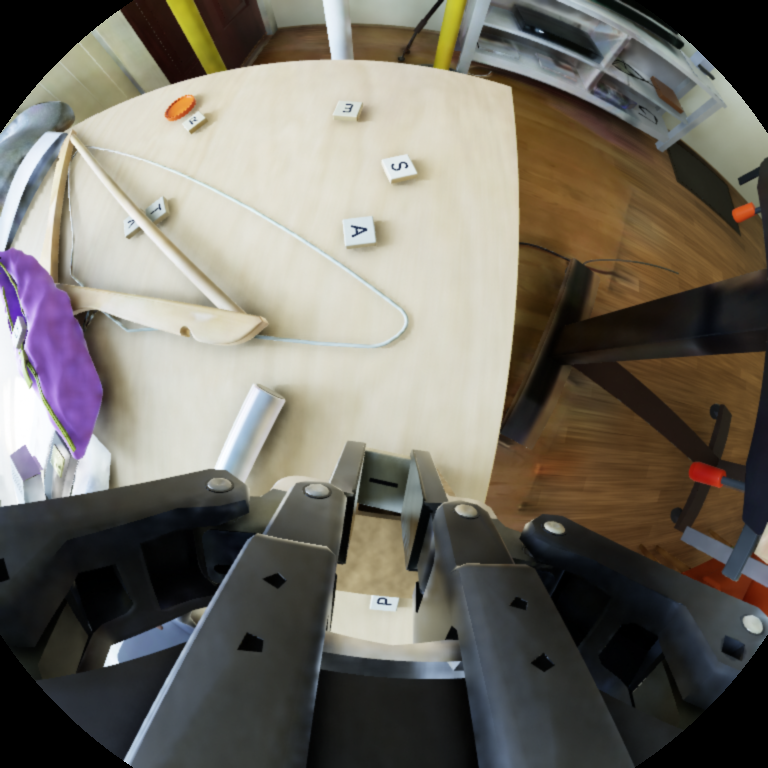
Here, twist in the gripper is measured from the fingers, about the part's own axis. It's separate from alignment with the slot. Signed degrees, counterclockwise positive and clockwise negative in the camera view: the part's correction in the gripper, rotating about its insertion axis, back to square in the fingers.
13.9°

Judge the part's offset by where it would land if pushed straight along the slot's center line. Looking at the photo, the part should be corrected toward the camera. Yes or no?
No

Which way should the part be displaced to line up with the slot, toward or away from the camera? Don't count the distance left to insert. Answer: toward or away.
away

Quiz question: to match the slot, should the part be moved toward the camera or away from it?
Away from it

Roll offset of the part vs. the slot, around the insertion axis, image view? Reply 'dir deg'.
cw 15.2

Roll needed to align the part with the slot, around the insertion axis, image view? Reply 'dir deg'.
ccw 15.2

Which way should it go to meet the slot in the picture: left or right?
Right
